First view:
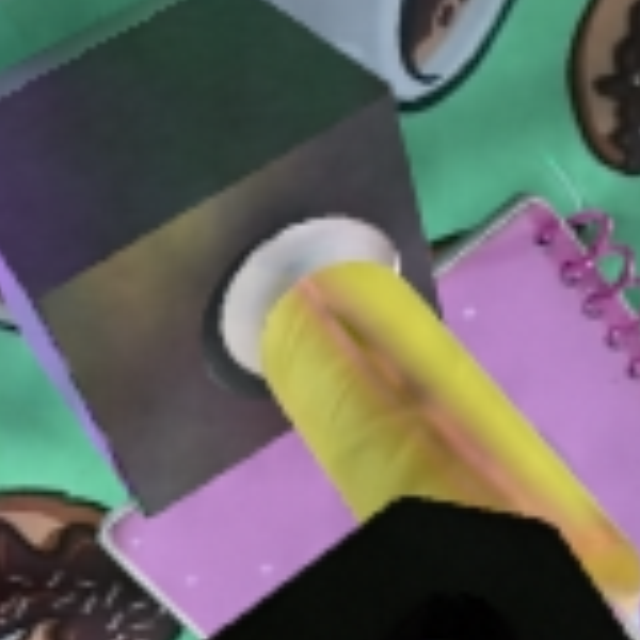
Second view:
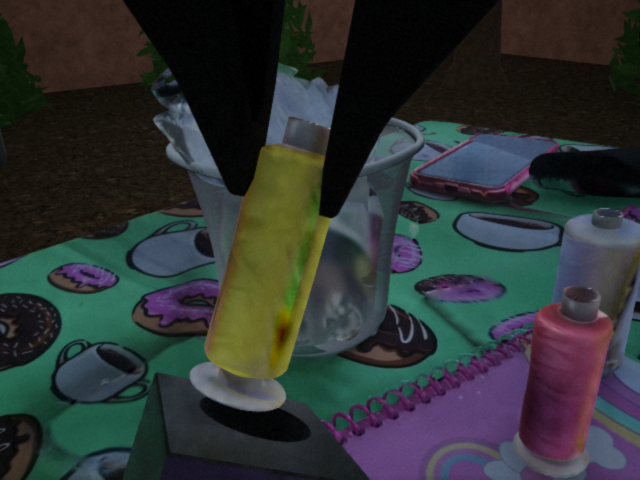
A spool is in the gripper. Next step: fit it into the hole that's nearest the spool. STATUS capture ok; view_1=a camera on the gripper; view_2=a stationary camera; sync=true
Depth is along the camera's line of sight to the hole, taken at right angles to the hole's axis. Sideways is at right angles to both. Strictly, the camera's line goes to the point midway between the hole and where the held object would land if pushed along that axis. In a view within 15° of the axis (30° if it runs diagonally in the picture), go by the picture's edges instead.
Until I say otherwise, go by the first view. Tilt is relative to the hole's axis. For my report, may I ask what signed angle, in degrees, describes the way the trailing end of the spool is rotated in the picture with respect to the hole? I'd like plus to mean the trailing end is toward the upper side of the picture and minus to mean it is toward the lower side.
-6°
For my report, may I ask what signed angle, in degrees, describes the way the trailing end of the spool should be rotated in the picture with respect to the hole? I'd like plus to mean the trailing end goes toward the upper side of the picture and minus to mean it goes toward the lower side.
+6°
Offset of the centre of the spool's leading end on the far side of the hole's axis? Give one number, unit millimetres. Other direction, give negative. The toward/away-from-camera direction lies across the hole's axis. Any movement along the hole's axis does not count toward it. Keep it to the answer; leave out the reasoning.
-5.9
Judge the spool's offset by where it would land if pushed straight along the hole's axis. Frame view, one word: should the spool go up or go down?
down
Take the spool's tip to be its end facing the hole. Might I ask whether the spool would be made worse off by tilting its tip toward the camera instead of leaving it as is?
No
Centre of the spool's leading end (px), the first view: (310, 298)
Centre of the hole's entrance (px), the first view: (295, 309)
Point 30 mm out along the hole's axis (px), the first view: (438, 451)
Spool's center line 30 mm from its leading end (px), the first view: (429, 456)
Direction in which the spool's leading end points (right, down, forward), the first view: [-0.36, -0.44, 0.82]
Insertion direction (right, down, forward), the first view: [-0.49, -0.43, 0.76]
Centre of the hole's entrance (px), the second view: (255, 416)
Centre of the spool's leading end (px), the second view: (237, 387)
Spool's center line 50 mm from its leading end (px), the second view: (295, 181)
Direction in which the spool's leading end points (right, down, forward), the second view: [-0.28, 0.95, 0.13]
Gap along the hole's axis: 5.8 mm
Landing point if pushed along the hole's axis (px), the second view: (230, 411)
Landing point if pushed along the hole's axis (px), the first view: (285, 273)
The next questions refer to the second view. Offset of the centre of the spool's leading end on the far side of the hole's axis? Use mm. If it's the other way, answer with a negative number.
-1.7
